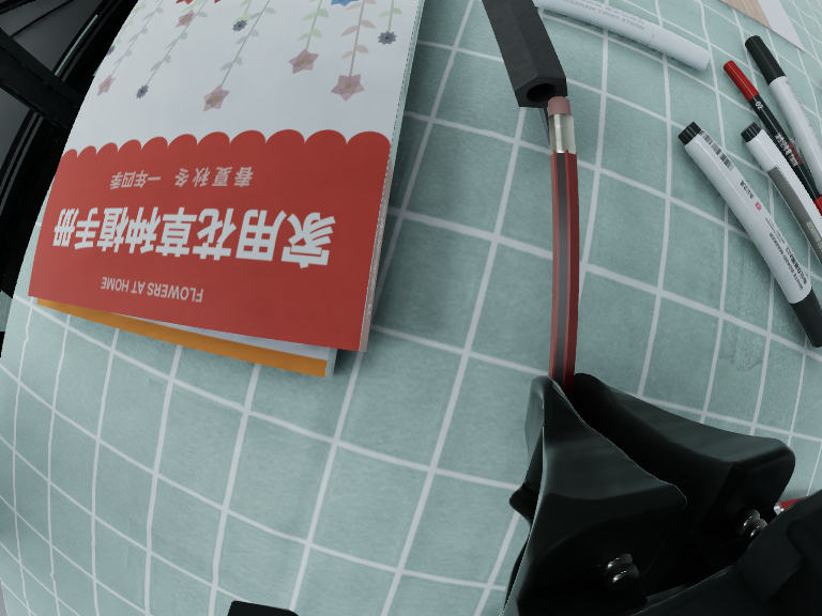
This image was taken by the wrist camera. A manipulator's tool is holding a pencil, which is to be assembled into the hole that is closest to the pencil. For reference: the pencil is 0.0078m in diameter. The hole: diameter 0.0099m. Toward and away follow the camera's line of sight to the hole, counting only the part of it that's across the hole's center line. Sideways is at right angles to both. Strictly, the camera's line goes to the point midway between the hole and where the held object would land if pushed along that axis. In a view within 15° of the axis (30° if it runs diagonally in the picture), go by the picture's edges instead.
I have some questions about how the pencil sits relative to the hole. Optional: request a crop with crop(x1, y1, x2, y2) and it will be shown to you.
crop(490, 50, 640, 200)
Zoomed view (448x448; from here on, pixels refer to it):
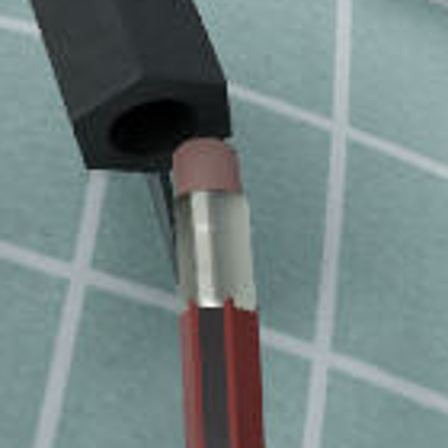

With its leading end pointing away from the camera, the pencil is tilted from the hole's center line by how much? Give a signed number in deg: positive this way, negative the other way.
-9

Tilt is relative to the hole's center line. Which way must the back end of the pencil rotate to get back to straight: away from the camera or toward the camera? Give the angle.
Toward the camera, 9°

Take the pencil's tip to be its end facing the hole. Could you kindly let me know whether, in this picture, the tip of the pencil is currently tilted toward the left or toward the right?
The tip is tilted toward the right.

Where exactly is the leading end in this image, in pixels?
[204, 148]

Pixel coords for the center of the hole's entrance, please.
[154, 128]

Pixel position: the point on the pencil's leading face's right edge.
[238, 146]

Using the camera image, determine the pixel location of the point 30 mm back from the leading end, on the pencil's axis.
[224, 435]

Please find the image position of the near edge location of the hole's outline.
[144, 102]

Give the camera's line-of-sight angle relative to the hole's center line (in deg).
56°

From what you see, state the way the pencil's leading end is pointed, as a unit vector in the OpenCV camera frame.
[-0.01, -0.99, -0.12]

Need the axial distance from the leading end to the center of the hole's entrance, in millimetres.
4 mm

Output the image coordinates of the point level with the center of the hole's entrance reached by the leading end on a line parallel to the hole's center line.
[195, 120]
